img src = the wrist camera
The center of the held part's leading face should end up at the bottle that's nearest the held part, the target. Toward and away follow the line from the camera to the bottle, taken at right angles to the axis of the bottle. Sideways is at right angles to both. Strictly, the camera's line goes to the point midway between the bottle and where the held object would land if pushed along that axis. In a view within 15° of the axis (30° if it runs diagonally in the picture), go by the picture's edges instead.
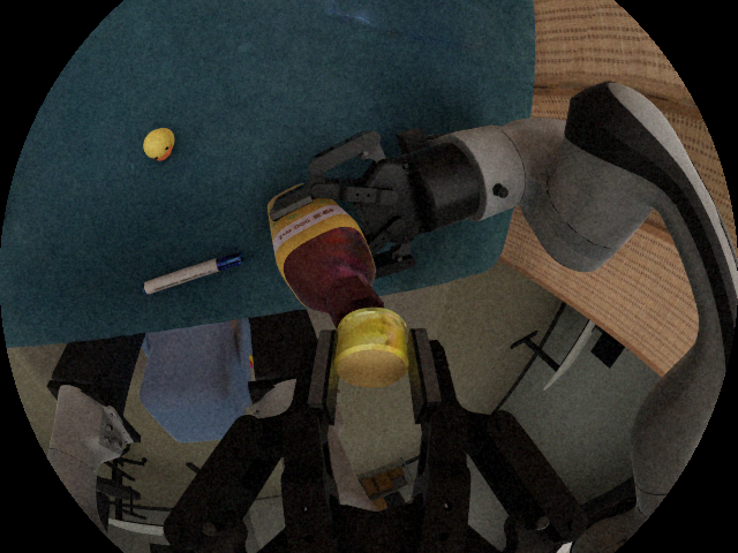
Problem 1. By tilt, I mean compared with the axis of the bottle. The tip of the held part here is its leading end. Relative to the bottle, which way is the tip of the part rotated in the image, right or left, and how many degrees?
Right, 22 degrees
